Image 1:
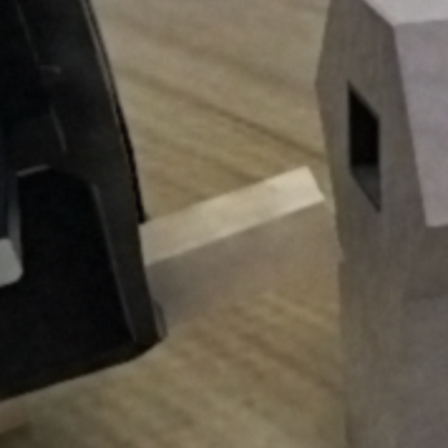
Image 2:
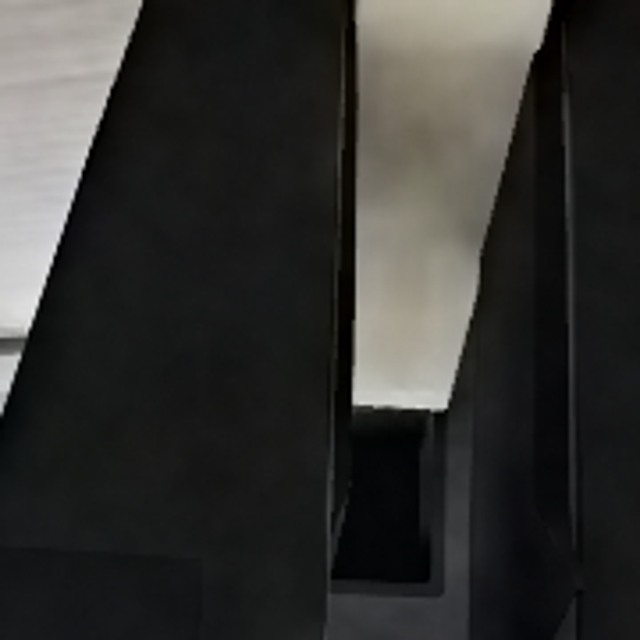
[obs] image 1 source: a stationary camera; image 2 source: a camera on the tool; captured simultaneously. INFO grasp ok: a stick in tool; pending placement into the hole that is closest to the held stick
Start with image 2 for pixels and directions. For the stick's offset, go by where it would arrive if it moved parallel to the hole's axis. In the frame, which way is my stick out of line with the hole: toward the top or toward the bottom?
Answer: top
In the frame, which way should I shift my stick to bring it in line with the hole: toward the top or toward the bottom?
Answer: bottom
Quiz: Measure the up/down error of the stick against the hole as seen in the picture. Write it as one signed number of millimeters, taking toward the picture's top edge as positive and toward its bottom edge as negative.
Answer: +9.5 mm
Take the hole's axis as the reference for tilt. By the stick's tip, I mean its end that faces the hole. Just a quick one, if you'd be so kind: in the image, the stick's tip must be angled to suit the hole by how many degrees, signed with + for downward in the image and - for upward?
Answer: -14°
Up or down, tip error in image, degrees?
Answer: Down 14°
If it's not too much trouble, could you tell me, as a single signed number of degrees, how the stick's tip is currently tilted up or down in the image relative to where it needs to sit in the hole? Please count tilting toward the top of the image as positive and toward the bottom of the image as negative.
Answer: -14°
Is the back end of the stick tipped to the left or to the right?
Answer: right
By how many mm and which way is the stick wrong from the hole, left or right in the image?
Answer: 1.8 mm right
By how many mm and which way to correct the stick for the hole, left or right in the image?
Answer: 1.8 mm left
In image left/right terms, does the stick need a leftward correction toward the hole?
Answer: Yes
